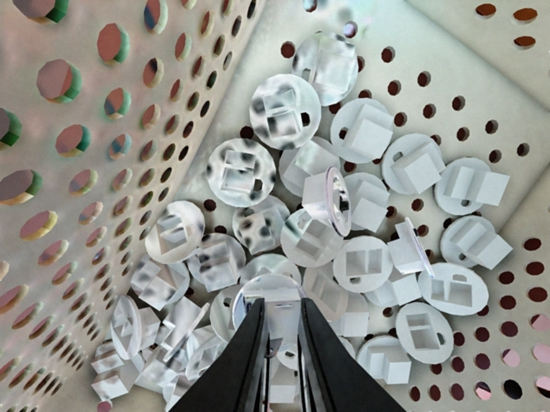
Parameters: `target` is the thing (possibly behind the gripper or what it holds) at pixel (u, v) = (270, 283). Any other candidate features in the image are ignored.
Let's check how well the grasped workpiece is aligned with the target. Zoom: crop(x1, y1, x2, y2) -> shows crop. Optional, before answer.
crop(170, 200, 380, 410)
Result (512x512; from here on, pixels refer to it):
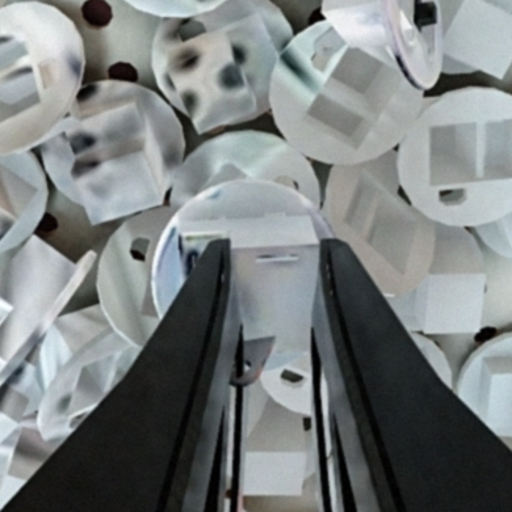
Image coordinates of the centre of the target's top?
[245, 203]
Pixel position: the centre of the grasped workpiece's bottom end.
[248, 271]
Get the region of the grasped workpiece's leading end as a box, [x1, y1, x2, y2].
[154, 178, 340, 365]
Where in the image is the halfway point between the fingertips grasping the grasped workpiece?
[272, 275]
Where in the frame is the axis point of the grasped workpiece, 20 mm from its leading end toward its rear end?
[253, 327]
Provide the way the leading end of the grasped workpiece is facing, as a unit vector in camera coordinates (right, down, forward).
[-0.05, 0.03, 1.00]
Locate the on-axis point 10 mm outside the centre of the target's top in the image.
[247, 229]
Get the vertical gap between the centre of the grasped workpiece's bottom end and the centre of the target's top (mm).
26 mm
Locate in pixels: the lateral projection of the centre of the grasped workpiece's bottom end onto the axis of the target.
[252, 281]
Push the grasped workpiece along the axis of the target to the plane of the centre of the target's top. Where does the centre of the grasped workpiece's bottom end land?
[242, 195]
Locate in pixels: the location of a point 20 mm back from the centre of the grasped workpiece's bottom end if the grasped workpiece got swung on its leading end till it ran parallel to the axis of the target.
[254, 359]
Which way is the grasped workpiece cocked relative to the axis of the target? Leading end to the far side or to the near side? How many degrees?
Far side, 15 deg
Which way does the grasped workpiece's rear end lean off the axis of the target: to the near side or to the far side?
Near side
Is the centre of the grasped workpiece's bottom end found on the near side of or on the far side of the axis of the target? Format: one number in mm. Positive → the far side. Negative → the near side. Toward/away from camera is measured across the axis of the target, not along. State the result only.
-2
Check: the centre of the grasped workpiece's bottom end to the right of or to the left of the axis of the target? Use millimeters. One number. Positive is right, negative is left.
-1
